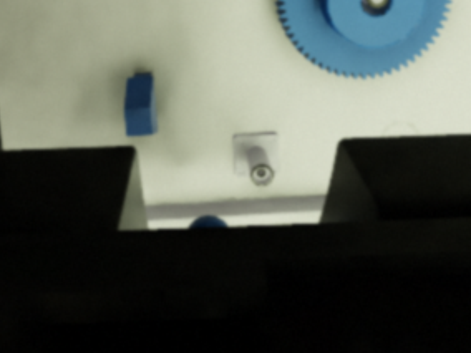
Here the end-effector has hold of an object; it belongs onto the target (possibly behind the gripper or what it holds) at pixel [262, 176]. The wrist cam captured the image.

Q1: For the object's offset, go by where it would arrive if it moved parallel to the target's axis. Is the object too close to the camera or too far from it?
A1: Too far

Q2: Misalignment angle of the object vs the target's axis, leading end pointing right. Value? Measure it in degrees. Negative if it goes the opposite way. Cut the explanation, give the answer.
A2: -2

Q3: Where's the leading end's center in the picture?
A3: (208, 237)

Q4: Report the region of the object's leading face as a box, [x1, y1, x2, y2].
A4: [185, 214, 231, 259]

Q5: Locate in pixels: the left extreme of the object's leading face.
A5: (185, 240)

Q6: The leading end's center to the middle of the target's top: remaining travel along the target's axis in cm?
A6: 2.39 cm

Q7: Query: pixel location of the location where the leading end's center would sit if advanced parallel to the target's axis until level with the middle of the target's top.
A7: (206, 194)

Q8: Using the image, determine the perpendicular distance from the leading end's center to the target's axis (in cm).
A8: 2.16 cm
